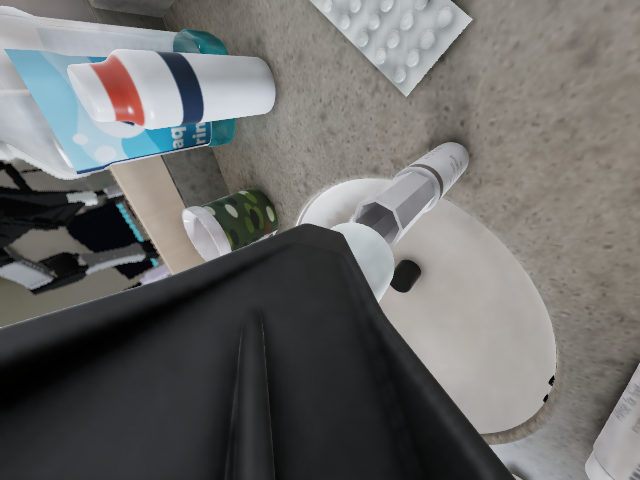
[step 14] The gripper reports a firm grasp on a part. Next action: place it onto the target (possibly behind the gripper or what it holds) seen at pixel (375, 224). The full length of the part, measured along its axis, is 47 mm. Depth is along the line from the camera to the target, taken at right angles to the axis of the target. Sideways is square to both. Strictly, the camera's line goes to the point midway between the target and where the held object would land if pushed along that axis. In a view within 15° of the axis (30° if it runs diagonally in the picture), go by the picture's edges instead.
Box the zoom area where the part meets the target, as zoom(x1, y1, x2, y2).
zoom(280, 170, 440, 330)
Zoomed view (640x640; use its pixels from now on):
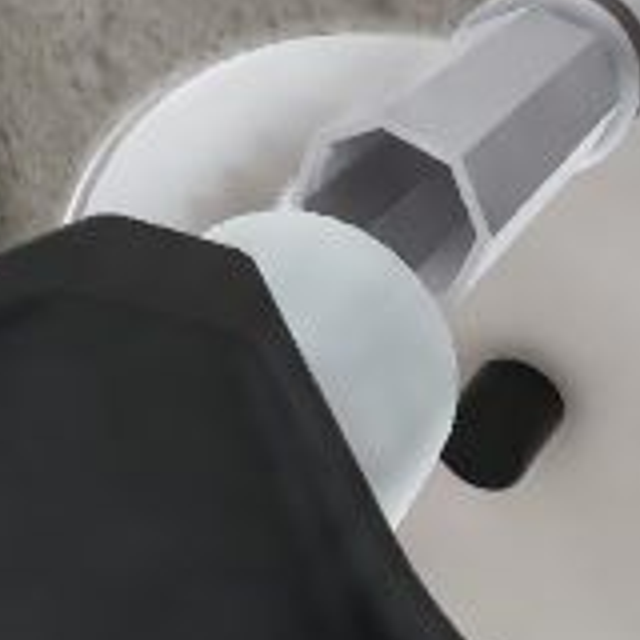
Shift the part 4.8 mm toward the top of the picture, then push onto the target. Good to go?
No. Swing the part's rear end 12° to the far side, pivoting on its leading end. Then make that move, and guide it straight on.
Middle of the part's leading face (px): (306,353)
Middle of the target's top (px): (383,218)
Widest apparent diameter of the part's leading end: 311 px
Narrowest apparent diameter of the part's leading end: 254 px
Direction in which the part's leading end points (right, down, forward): [0.53, -0.34, 0.78]
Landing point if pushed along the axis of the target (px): (414,249)
